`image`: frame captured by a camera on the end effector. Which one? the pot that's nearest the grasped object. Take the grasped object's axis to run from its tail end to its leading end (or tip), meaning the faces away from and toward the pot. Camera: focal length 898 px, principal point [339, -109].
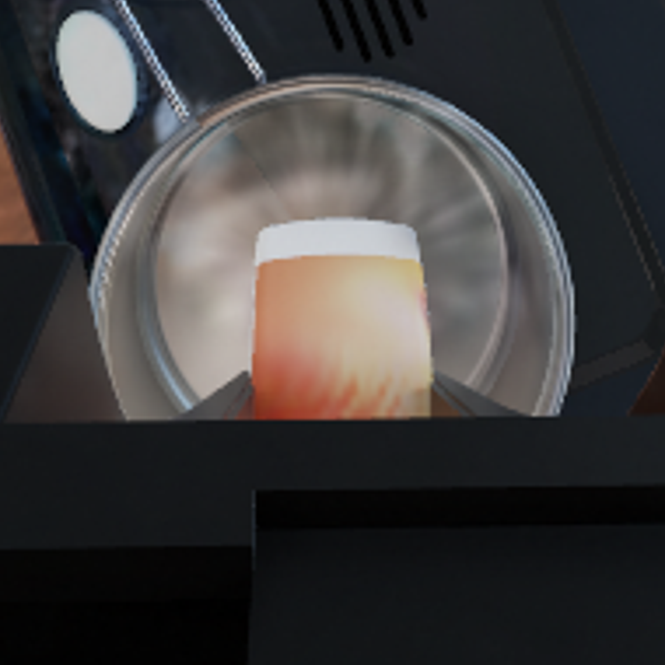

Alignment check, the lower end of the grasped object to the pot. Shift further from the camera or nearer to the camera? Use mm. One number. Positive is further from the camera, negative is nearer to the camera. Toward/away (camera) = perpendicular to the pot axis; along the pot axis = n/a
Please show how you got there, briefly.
Leading end at [336, 384], pot at [333, 324]
Gap along the axis ≈ 24.4 mm
Pushed straight in, it lands at [333, 327]
Its miss has a component of 2.7 px further from the camera
Scale that way ≈ 5.15 px/mm
Offset = 2.7 / 5.15 = 0.5 mm
=> -0.5

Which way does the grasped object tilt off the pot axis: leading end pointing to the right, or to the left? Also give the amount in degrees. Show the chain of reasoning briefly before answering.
Leading end at [336, 384]
10 mm back along its center line: [338, 416]
If it were straight, that would be at [337, 413]
The difference has a component of 0.3 px to the right
At about 6.16 px/mm, that's 0.3 / 6.16 = 0.0 mm
Its tail end leans asin(0.0 / 10) = 0° that way
=> 0 degrees

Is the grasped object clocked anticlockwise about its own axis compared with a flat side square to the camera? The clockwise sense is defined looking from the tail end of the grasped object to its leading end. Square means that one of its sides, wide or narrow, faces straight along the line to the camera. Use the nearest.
No

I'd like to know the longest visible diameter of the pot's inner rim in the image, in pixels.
478 px

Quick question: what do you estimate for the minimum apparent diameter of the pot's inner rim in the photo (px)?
456 px

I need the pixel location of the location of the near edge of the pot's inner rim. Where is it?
[322, 90]

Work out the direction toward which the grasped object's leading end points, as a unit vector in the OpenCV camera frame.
[-0.03, 0.03, 1.00]

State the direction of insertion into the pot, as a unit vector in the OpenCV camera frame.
[-0.03, 0.08, 1.00]

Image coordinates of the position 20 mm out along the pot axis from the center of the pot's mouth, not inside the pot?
[336, 369]
